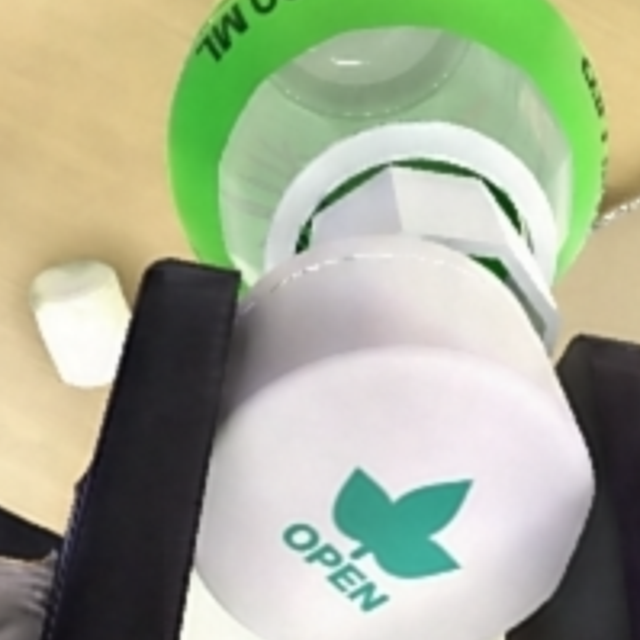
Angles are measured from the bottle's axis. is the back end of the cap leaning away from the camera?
no
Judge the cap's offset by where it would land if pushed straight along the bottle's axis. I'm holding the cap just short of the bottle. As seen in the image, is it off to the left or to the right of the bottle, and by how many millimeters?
To the left, 5 mm
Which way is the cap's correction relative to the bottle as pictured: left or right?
Right
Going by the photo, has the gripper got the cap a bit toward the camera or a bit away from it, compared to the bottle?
A bit away from the camera, 1 mm.
